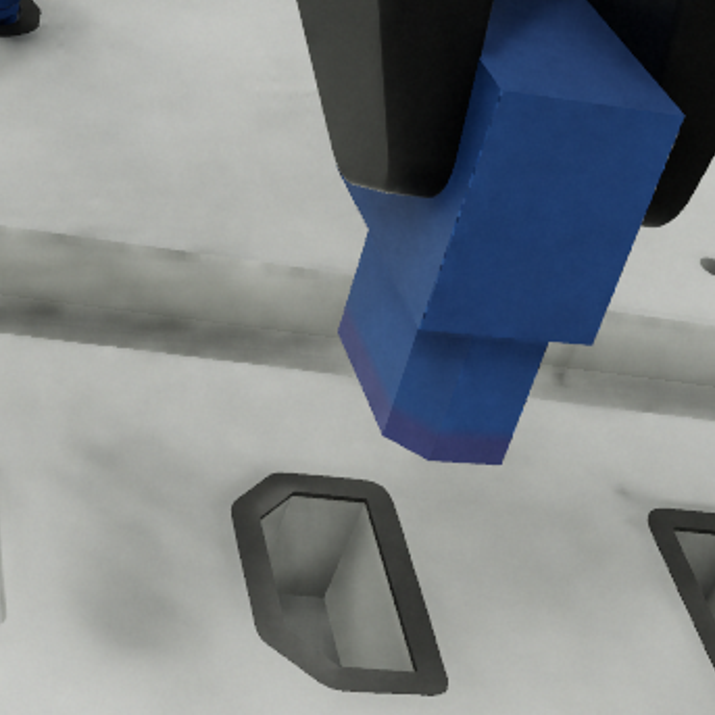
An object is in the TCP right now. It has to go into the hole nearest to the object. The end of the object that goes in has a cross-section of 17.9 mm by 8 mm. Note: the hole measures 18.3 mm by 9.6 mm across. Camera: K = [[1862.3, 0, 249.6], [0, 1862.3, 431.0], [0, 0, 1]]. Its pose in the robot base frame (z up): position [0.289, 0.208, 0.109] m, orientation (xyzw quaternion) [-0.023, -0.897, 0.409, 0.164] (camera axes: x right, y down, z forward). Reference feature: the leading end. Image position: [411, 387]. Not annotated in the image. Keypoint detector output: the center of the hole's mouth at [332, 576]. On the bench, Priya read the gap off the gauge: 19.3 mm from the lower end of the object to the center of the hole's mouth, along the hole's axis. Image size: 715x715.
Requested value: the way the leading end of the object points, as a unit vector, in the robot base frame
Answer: [-0.02, 0.10, -0.99]
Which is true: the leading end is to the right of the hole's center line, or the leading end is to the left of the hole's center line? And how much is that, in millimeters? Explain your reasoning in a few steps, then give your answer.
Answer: Leading end at [411, 387], hole at [332, 576]
Gap along the axis ≈ 19.3 mm
Pushed straight in, it lands at [328, 578]
Its miss has a component of 3.2 px left
Scale that way ≈ 13.13 px/mm
Offset = 3.2 / 13.13 = 0.2 mm
So: left, 0.2 mm
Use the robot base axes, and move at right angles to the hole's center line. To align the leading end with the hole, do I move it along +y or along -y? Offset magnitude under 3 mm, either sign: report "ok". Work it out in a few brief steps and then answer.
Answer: Move right ≈ 0.2 mm, along [-0.88, 0.48, 0.00]
Move to the far side ≈ 0.4 mm, along [-0.48, -0.88, 0.00]
y: 0.2 × 0.48 + 0.4 × -0.88 = -0.3 mm
So: ok
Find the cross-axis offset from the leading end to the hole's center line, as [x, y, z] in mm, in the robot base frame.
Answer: [-0.4, -0.2, 0.0]
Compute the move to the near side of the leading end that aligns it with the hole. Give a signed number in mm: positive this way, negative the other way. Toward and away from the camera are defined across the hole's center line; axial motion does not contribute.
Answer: -0.4
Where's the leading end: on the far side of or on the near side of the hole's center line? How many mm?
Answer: near side, 0.4 mm
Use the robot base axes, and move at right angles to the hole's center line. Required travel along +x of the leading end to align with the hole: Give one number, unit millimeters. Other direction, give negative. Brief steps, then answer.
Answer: Move right ≈ 0.2 mm, along [-0.88, 0.48, 0.00]
Move to the far side ≈ 0.4 mm, along [-0.48, -0.88, 0.00]
x: 0.2 × -0.88 + 0.4 × -0.48 = -0.4 mm
So: -0.4
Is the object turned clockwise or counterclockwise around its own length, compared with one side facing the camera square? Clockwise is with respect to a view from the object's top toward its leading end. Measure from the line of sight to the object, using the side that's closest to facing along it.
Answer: counterclockwise
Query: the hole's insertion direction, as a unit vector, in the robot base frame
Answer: [0.00, 0.00, -1.00]
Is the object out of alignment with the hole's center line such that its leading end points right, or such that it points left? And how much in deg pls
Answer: right, 4°
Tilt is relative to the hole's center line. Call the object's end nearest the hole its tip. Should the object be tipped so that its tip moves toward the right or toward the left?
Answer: Its tip should move toward the left.
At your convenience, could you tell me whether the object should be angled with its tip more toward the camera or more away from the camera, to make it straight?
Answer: Away
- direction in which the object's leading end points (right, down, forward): [-0.23, 0.81, 0.54]
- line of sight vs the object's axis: 60°
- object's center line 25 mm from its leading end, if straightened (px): [544, 81]
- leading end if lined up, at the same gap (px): [415, 385]
